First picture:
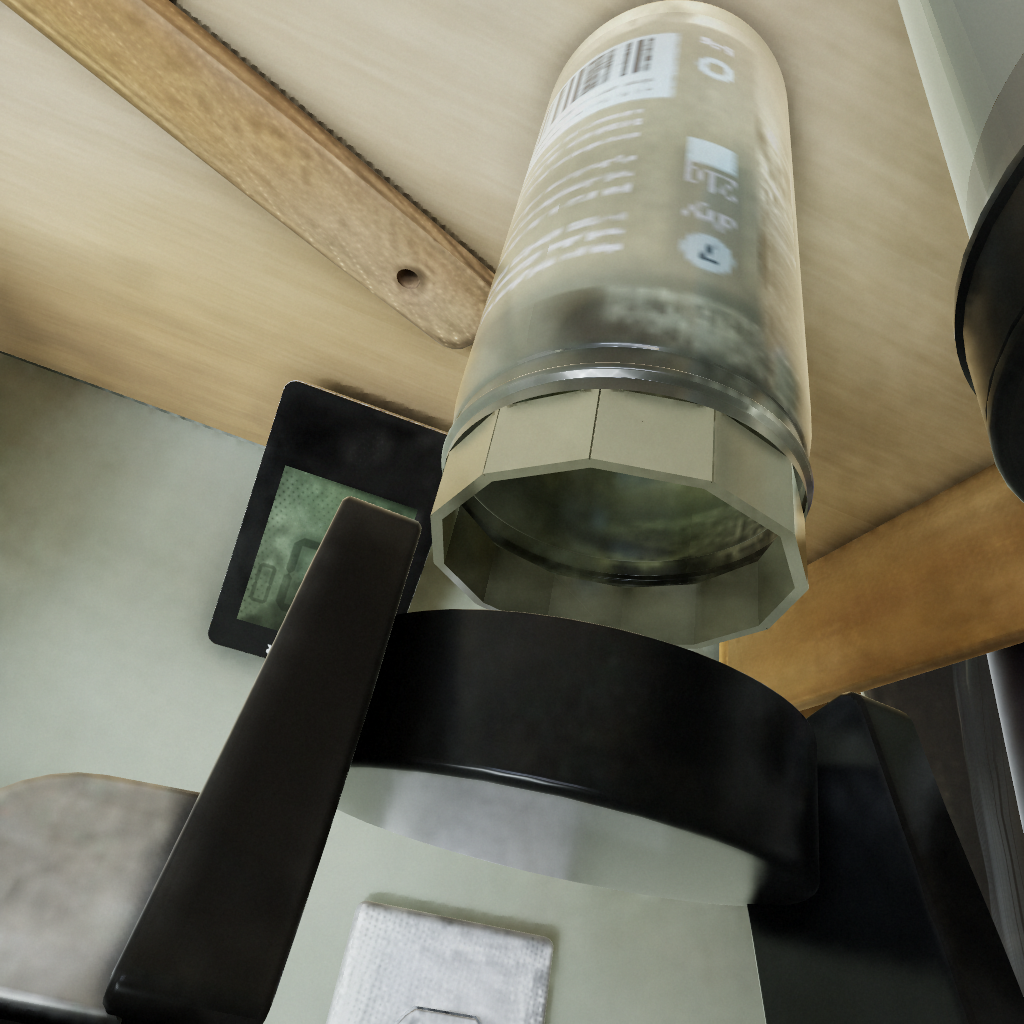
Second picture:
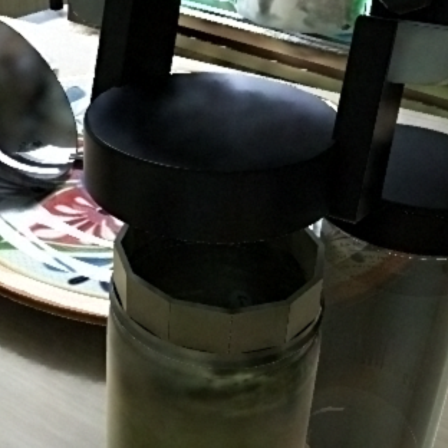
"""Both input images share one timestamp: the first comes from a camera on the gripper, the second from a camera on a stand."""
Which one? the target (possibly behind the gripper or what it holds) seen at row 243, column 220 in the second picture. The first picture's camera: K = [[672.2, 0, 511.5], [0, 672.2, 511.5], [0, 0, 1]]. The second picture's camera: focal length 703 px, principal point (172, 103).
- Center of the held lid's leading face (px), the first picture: (562, 716)
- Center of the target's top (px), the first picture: (607, 575)
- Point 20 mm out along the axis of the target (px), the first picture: (587, 741)
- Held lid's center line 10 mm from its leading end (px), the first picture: (546, 812)
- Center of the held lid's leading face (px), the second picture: (210, 174)
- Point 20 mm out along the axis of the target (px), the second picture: (227, 160)
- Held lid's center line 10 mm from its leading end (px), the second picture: (213, 128)
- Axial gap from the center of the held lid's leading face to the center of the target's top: 17.4 mm
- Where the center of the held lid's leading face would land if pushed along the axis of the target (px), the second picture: (205, 246)
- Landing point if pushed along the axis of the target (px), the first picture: (582, 577)
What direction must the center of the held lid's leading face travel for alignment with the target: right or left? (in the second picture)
Right
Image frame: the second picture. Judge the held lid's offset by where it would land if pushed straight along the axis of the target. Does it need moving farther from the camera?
Yes.
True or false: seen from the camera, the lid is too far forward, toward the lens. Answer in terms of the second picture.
True
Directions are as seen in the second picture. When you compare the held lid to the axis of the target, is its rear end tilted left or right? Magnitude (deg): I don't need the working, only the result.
1 degree left
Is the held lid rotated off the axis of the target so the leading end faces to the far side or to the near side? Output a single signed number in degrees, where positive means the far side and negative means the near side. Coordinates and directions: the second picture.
-1
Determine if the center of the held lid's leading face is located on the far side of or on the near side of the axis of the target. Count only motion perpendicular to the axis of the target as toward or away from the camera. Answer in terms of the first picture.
Far side
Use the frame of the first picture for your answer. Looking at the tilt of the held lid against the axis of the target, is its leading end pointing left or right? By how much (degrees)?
1 degree right
